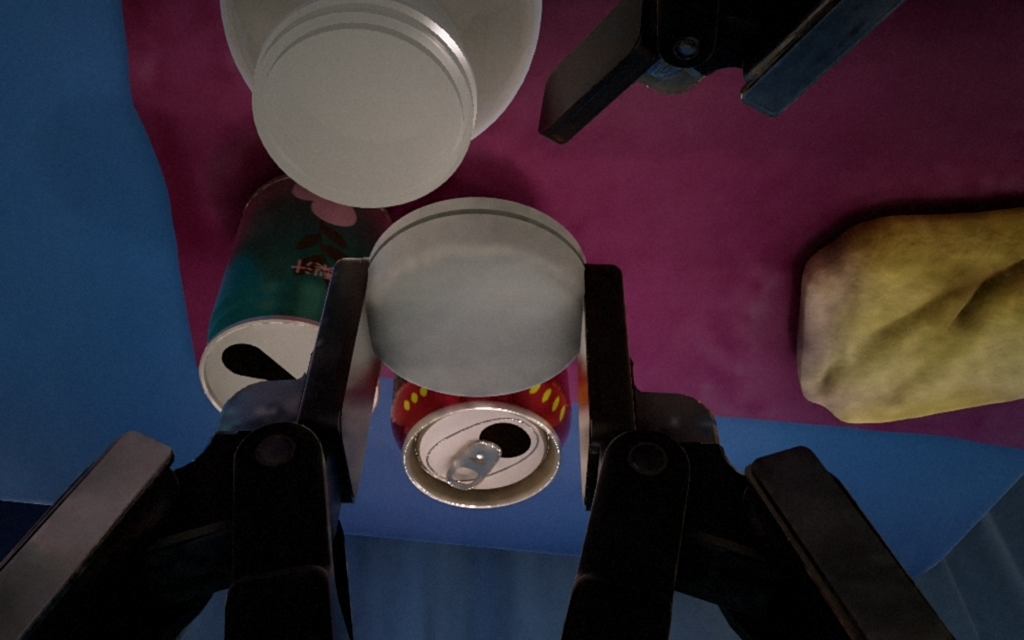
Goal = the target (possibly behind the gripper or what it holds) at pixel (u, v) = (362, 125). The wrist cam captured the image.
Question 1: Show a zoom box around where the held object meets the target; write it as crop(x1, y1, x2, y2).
crop(180, 0, 770, 590)
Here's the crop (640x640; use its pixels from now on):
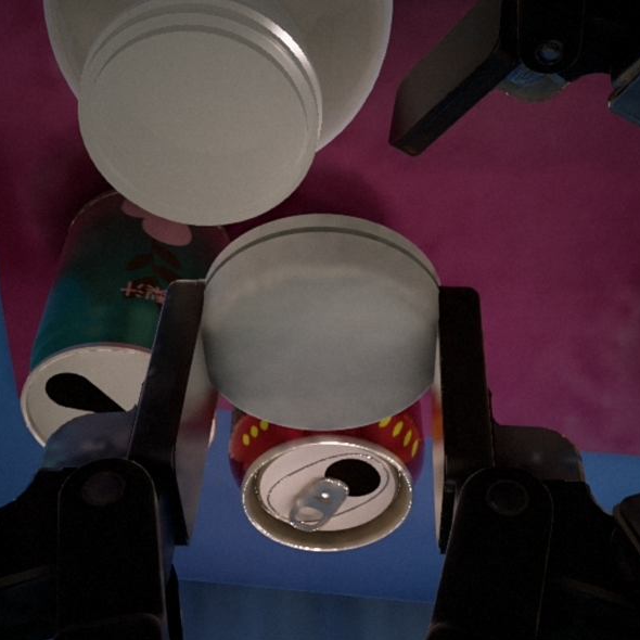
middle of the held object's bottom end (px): (323, 305)
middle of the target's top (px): (198, 135)
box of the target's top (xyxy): [85, 31, 307, 226]
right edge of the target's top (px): (308, 145)
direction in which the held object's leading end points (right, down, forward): [-0.02, -0.74, 0.67]
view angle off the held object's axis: 46°
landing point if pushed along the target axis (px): (322, 246)
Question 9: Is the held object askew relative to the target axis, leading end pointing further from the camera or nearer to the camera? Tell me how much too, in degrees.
nearer, 6°
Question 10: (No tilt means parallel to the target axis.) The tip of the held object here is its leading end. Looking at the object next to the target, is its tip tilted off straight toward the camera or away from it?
Its tip is tilted off toward the camera.
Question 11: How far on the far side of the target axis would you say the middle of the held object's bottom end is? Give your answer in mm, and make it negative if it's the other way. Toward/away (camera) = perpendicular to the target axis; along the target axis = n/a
+19.8
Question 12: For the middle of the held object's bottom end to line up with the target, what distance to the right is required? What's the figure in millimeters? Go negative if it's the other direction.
-22.0
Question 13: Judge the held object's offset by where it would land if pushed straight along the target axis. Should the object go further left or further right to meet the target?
left
